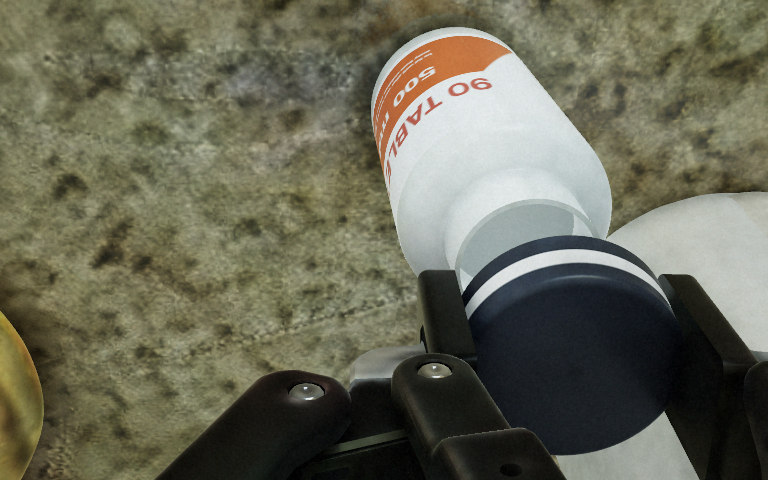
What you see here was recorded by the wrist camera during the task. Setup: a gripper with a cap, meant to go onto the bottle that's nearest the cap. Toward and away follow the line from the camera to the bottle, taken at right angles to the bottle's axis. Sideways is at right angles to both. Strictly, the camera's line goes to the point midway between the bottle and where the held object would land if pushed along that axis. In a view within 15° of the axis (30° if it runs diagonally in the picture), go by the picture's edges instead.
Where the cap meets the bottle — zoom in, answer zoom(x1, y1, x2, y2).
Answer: zoom(400, 130, 750, 480)
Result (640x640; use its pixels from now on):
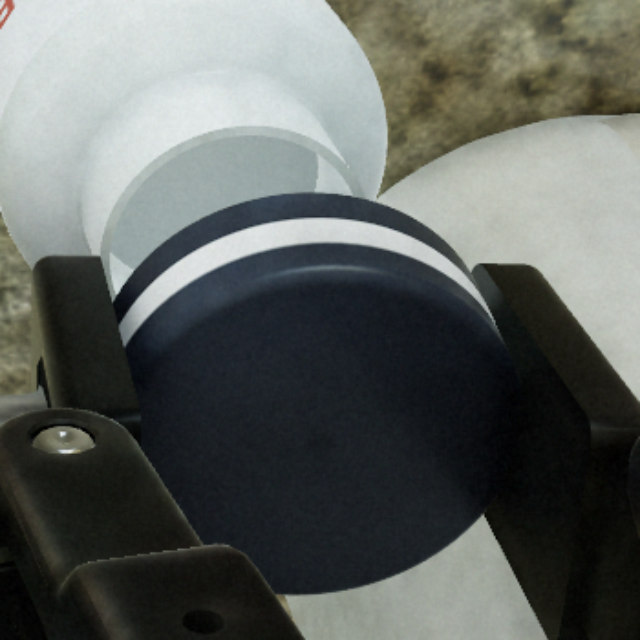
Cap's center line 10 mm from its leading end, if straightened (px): (317, 414)
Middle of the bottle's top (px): (235, 250)
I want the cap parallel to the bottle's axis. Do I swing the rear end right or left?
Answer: Right
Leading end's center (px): (290, 358)
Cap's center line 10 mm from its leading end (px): (307, 418)
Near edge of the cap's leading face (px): (217, 207)
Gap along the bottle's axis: 22.9 mm
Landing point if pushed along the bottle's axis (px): (237, 249)
